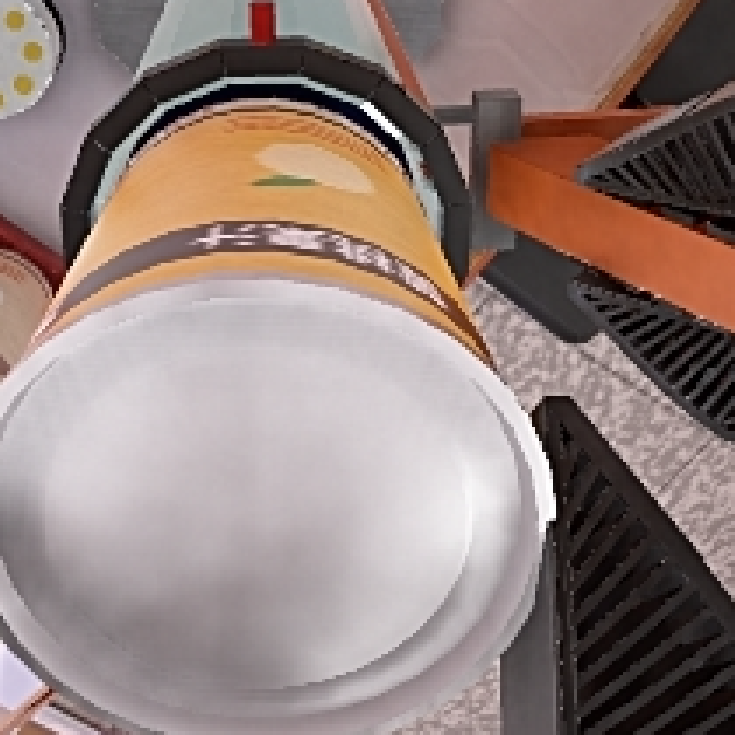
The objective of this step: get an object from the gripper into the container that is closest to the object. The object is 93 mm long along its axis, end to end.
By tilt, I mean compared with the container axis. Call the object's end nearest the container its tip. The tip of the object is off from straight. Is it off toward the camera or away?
away
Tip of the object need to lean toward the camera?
Yes
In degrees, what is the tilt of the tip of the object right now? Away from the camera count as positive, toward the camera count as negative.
+7°
